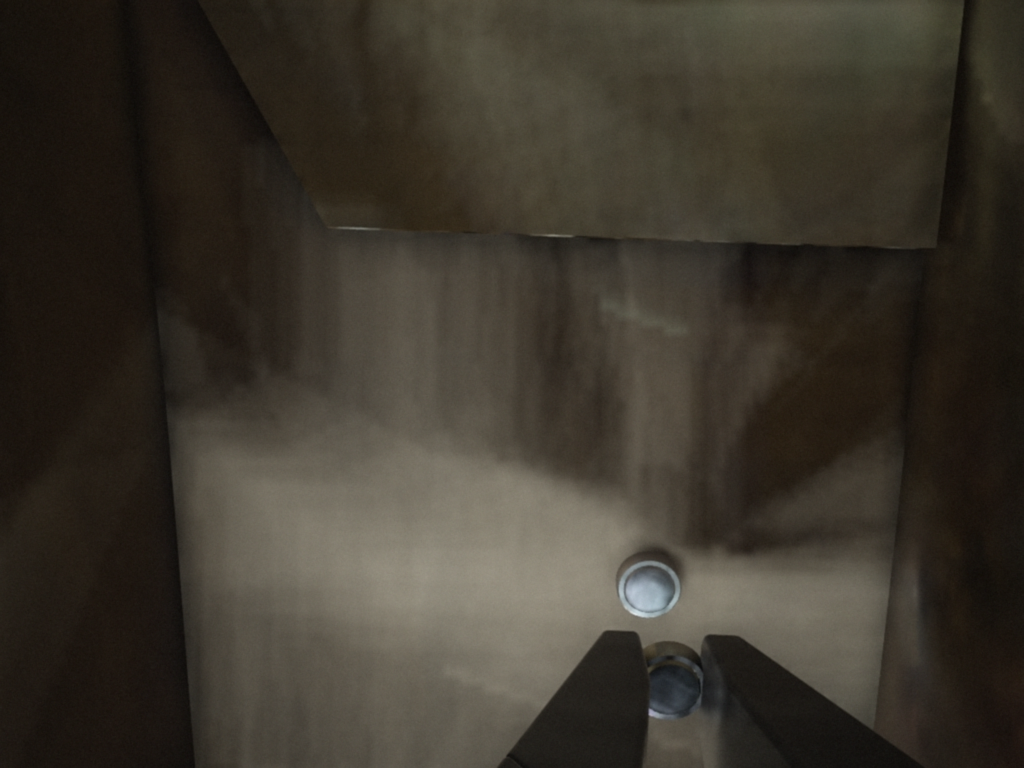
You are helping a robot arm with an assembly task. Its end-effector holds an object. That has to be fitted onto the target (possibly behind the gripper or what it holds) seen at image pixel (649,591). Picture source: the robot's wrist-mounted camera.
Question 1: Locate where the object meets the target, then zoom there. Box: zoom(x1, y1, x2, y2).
zoom(540, 518, 790, 768)
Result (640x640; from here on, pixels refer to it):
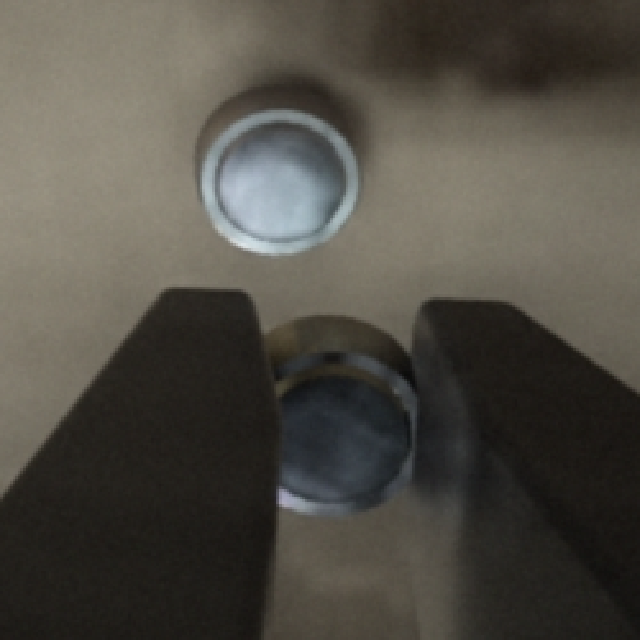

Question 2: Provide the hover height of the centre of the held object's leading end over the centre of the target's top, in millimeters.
17 mm

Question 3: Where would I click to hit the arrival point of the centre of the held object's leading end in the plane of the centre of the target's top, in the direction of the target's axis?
[286, 220]

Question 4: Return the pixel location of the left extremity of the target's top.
[200, 203]

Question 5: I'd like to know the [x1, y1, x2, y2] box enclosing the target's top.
[199, 112, 362, 262]

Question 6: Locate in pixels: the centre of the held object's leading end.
[325, 397]

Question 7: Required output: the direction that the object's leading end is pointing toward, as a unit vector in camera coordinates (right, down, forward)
[0.06, -0.24, 0.97]

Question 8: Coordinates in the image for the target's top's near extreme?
[264, 113]

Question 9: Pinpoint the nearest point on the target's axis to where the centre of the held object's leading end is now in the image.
[319, 360]

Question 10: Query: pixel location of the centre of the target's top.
[281, 188]

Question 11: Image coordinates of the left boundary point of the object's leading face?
[230, 414]

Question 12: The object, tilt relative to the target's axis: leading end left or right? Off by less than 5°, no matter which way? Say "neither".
neither

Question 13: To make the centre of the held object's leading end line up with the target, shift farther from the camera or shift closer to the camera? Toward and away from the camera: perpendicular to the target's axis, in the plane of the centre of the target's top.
Closer

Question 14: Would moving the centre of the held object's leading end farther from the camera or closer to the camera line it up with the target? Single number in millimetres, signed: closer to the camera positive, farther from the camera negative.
2
